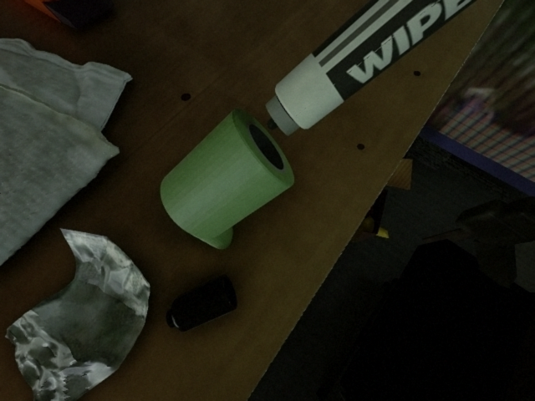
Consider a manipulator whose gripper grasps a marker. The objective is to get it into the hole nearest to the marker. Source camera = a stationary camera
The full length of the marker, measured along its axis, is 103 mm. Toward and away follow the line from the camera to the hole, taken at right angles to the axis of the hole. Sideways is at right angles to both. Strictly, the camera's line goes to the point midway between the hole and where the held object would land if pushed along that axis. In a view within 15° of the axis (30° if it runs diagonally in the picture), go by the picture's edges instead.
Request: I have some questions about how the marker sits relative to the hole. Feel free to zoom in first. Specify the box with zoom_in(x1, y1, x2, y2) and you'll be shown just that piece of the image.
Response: zoom_in(220, 0, 470, 250)
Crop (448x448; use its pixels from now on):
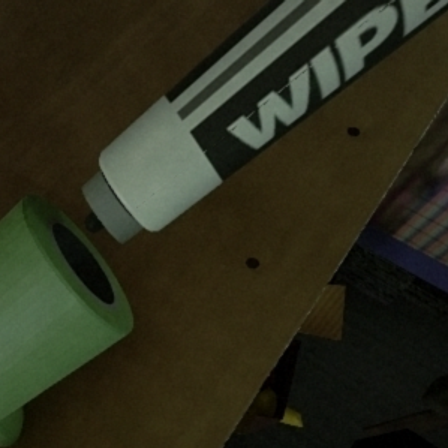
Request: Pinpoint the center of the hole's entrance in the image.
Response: (84,263)
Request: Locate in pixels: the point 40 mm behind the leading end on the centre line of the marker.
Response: (284,62)
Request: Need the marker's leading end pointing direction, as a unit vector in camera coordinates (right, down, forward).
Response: [-0.76, 0.50, 0.40]
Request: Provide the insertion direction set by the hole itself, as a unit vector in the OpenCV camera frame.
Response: [-0.76, 0.52, 0.39]
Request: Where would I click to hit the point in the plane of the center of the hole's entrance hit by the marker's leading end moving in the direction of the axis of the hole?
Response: (68,244)
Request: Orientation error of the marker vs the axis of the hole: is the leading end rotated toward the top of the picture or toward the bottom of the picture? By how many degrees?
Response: 0 degrees
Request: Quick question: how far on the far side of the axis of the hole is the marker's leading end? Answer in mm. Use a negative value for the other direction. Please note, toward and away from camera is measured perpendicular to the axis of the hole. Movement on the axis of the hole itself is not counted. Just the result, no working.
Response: -1.3
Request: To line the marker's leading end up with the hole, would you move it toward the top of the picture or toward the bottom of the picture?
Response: Down
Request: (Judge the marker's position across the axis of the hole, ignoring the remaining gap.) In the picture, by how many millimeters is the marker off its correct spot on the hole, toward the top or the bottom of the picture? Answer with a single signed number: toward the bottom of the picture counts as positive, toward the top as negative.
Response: -4.9 mm
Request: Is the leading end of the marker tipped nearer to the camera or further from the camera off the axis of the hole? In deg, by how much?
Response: Further, 1 degree
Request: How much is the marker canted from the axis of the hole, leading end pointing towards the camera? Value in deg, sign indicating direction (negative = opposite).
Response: -1
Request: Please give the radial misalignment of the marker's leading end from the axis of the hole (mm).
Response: 5.1 mm
